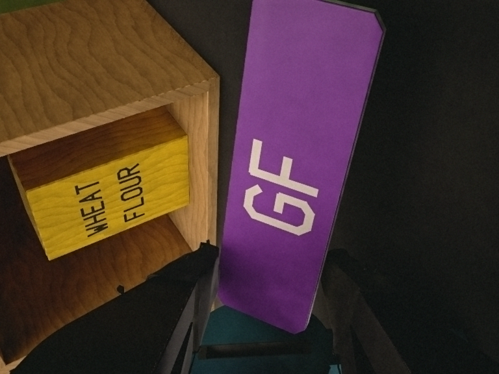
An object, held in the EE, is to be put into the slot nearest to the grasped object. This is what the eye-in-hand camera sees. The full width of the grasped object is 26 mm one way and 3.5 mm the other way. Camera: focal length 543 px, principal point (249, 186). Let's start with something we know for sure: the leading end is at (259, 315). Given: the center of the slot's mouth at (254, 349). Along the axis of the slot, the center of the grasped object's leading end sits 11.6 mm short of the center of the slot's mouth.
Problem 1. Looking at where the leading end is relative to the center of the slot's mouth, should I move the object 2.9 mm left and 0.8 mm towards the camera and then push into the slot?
Not yet. Tilt the object's rear end 13° left and 4° away from the camera, pivoting on its leading end. Twist it 22° counterclockwise, as seen from its rear end. Then make that move, and slide it straight in.
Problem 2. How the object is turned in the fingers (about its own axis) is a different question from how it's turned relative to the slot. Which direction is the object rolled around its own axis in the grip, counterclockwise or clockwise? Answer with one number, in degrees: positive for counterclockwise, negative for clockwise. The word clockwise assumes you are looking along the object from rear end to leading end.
-21
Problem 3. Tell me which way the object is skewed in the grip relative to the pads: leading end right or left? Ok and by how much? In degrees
Left, 2°
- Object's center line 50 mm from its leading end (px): (290, 155)
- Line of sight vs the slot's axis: 43°
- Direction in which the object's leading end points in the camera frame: [-0.13, 0.83, 0.54]
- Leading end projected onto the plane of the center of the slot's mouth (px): (264, 345)
